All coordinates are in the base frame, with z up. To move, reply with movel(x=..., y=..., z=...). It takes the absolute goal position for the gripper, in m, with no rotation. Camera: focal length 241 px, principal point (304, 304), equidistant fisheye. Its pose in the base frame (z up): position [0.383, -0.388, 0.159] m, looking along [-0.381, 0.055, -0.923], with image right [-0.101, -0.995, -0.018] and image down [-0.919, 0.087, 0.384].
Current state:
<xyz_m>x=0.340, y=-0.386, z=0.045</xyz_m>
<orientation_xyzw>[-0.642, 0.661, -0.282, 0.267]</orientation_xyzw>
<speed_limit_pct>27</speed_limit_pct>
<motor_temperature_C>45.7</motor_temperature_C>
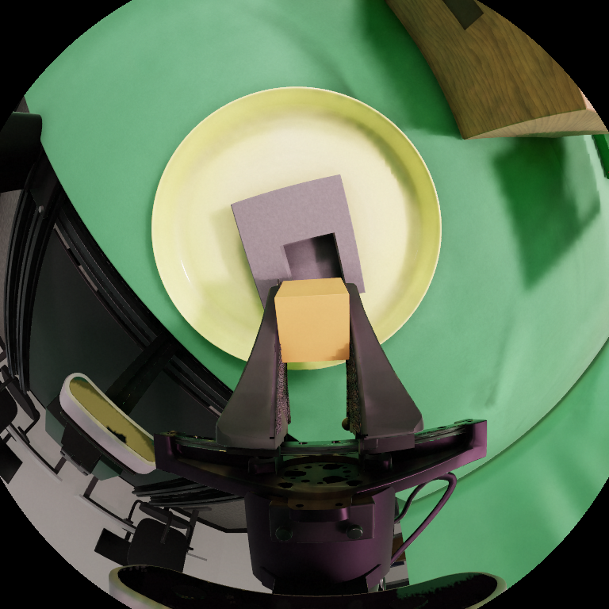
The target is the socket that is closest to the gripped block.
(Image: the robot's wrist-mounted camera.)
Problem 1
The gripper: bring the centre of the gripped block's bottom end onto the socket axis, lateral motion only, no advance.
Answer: movel(x=0.359, y=-0.388, z=0.045)
